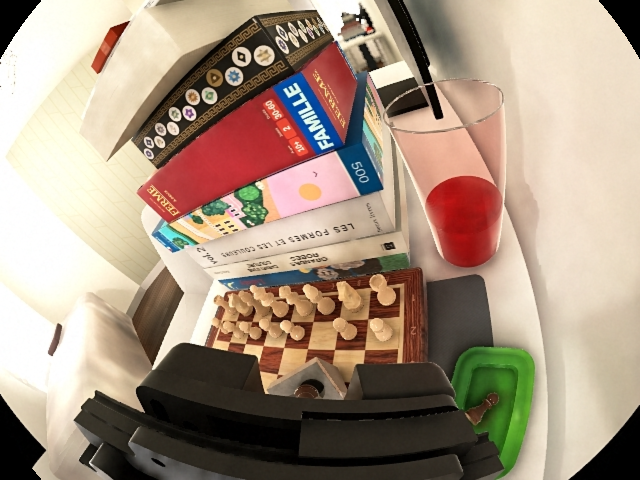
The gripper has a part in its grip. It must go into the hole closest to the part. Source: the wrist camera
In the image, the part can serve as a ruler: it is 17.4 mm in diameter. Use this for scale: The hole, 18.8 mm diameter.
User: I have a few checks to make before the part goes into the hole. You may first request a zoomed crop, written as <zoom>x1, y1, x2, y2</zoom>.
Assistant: <zoom>260, 340, 360, 440</zoom>
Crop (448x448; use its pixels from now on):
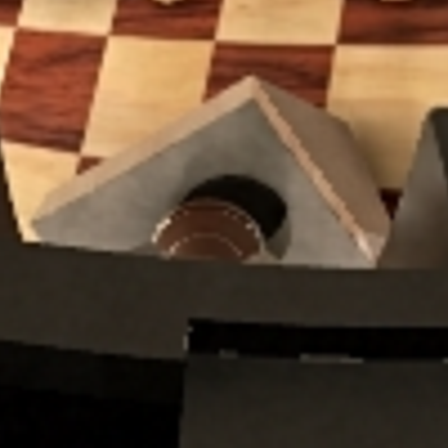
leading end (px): [208, 247]

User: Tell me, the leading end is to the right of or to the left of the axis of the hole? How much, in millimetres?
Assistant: left, 3.8 mm
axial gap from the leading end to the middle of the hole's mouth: 2.2 mm
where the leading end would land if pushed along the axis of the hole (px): [208, 243]
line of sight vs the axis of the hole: 18°

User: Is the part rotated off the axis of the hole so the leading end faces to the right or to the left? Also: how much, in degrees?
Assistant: Can't tell exactly from this view: probably between 9° left and 21° right. I'd look again from closer, or from another side.
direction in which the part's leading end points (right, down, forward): [-0.02, 0.29, 0.96]

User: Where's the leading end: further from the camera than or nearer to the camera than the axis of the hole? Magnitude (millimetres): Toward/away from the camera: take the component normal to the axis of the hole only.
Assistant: further, 2.9 mm

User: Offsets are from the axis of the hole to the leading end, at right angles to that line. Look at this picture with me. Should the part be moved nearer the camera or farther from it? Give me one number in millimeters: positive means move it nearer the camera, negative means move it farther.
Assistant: +2.9 mm

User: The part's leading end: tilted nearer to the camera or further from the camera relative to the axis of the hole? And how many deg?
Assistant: Can't tell exactly from this view: probably between 20° nearer and 12° further. A closer look or another angle would help.
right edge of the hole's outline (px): [292, 231]
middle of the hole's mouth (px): [233, 228]
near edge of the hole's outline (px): [236, 174]
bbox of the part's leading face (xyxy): [154, 198, 262, 295]
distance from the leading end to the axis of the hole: 4.8 mm
